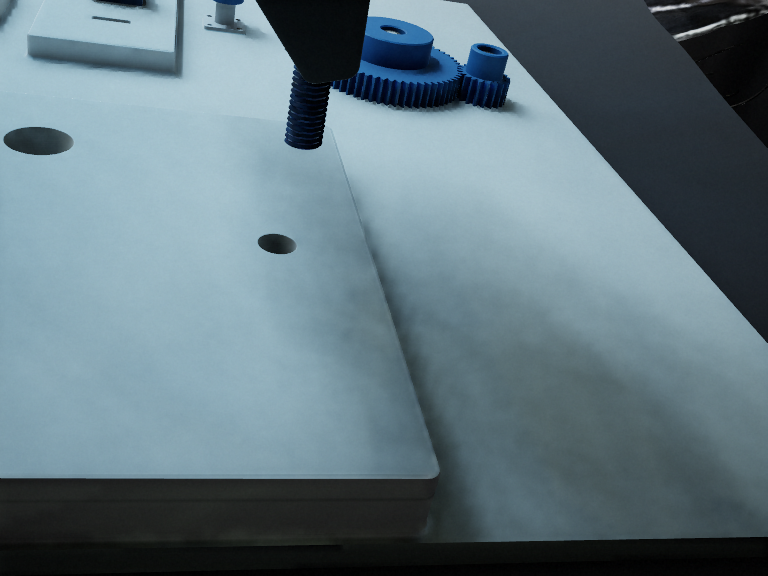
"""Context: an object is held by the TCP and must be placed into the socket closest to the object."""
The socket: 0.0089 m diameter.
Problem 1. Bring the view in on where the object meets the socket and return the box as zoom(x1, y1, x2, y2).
zoom(140, 60, 420, 340)
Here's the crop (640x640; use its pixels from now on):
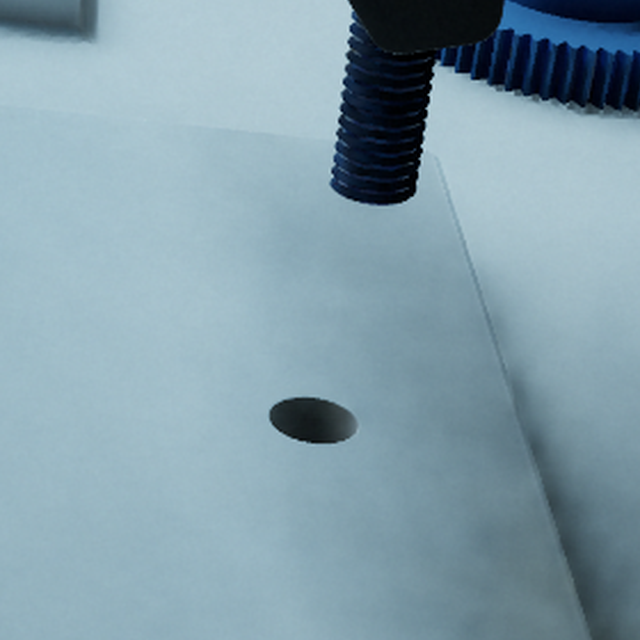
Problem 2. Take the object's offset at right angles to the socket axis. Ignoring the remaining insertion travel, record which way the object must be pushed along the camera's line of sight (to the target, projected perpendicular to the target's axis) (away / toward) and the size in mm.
Toward, 0.7 mm
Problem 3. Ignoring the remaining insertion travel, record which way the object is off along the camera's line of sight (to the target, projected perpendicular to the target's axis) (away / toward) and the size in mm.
Away, 0.7 mm
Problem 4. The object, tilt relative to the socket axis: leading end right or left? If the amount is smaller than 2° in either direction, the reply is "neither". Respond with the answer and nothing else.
neither
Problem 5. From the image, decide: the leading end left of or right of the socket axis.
Right
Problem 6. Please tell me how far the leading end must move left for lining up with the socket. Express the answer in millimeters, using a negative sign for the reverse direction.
2.5
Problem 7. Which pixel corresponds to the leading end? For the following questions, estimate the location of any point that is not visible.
(373, 188)
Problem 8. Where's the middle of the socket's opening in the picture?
(314, 419)
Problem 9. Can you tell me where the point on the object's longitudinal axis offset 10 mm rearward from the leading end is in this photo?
(386, 90)
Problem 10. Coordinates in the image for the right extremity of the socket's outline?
(357, 425)
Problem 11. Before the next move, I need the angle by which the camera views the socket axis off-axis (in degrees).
60°
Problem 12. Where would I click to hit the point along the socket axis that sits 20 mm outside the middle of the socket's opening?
(339, 243)
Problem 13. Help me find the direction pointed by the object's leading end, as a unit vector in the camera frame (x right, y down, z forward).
[-0.18, 0.83, 0.53]
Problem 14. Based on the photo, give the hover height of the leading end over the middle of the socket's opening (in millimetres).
26.1 mm
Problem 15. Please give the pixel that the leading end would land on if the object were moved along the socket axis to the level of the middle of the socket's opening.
(338, 419)
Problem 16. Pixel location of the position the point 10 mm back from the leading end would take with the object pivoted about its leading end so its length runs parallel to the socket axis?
(387, 90)
